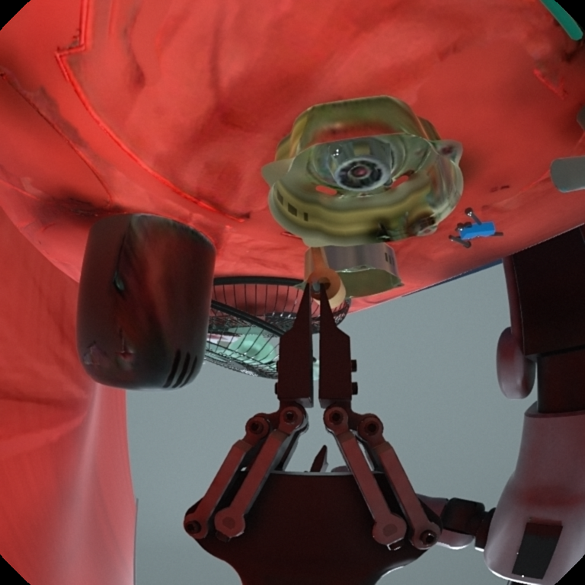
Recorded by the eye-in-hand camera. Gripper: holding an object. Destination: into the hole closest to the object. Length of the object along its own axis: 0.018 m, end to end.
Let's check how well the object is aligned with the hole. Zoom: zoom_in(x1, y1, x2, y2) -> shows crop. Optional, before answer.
zoom_in(260, 230, 360, 330)
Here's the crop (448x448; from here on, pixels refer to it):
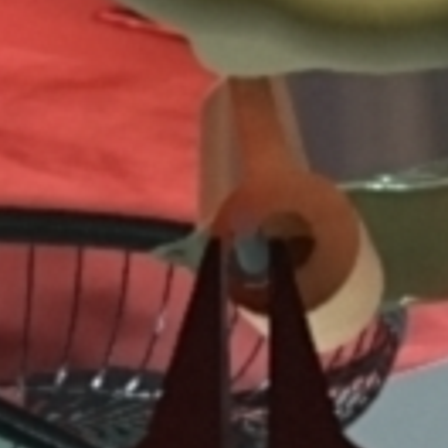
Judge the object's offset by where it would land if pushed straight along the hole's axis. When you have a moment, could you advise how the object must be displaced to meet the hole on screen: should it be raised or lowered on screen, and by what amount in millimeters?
Raised, 4 mm
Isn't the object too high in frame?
No
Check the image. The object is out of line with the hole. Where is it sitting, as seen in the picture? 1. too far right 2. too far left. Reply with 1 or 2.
2
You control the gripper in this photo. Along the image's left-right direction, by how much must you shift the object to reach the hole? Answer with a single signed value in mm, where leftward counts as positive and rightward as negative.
-3 mm
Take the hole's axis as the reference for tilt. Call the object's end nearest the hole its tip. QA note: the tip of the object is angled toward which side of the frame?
Left
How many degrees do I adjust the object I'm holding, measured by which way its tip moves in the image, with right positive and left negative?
10°
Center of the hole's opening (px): [282, 242]
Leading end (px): [255, 264]
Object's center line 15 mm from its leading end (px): [246, 229]
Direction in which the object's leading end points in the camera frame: [0.15, 0.24, 0.96]
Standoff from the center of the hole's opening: 4 mm
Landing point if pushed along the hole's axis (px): [263, 273]
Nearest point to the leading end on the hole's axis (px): [275, 232]
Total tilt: 10 deg
